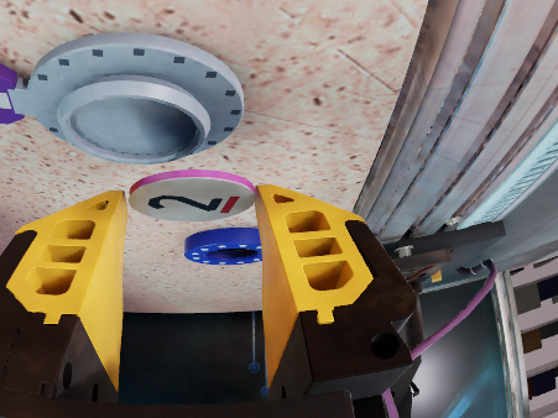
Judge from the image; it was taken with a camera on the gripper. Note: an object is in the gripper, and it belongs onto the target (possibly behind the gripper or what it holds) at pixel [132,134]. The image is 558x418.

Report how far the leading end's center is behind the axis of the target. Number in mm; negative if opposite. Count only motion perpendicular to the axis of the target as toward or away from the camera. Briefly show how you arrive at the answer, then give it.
Leading end at [192, 193], target at [132, 134]
Gap along the axis ≈ 16.5 mm
Pushed straight on, it lands at [192, 148]
Its miss has a component of 11.4 px away from the viewer
Scale that way ≈ 1.4 px/mm
Offset = 11.4 / 1.4 = 8.1 mm
=> 8.1

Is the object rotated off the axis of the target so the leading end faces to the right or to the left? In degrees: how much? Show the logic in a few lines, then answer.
Leading end at [192, 193]
10 mm back along its center line: [192, 222]
If it were straight, that would be at [191, 222]
The difference has a component of 0.6 px to the right
At about 3.24 px/mm, that's 0.6 / 3.24 = 0.2 mm
Its rear end leans asin(0.2 / 10) = 1° that way, so its leading end points to the left
=> left, 1°

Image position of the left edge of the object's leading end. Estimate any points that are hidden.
[129, 192]

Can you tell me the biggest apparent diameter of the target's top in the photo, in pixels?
148 px

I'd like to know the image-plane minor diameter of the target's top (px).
70 px

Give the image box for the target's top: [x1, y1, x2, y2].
[59, 94, 206, 165]
